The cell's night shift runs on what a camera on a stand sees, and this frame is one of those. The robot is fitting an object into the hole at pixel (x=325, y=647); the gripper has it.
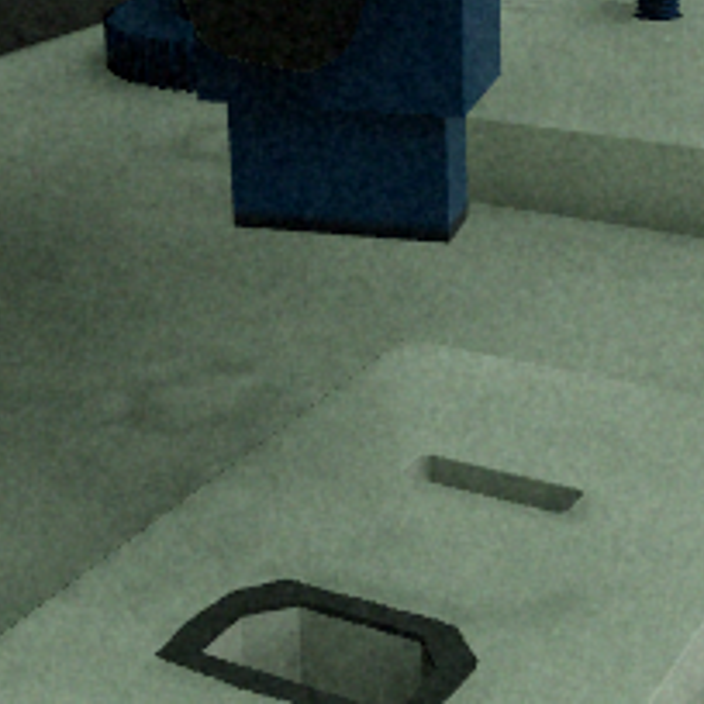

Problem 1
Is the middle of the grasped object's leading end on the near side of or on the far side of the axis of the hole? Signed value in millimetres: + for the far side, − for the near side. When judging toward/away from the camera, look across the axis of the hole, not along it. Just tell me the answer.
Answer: 10
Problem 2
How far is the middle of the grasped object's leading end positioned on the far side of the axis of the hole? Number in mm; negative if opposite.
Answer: 10
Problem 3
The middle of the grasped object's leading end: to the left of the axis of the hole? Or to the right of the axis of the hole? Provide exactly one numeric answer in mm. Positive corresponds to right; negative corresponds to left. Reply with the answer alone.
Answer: 4
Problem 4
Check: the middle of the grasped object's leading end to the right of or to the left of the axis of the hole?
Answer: right
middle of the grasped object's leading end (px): (357, 214)
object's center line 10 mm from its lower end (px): (352, 93)
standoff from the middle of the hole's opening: 32 mm
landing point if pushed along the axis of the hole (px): (370, 575)
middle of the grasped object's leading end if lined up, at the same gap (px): (309, 261)
